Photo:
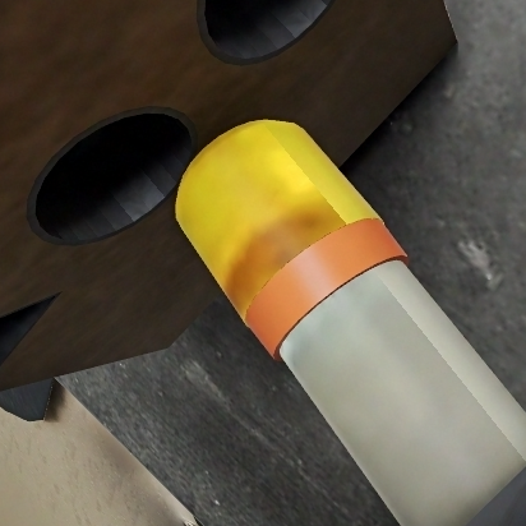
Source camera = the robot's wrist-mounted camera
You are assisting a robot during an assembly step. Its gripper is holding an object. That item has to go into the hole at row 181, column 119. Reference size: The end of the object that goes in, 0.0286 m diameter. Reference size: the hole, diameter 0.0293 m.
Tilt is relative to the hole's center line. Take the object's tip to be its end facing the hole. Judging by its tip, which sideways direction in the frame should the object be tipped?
Left

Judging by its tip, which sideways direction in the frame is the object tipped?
Right

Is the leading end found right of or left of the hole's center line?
Right

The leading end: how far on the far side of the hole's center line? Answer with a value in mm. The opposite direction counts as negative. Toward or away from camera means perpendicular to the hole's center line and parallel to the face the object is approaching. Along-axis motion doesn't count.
+6

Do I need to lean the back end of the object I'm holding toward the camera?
No.

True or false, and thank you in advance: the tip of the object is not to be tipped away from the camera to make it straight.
True

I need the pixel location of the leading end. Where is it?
[236, 170]

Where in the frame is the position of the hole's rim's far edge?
[152, 209]

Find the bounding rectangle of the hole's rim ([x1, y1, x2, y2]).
[35, 113, 191, 240]

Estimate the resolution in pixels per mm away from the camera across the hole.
3.3

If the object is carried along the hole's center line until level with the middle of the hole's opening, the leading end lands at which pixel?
[206, 136]

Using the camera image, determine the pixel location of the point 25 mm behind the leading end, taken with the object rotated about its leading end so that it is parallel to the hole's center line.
[324, 270]
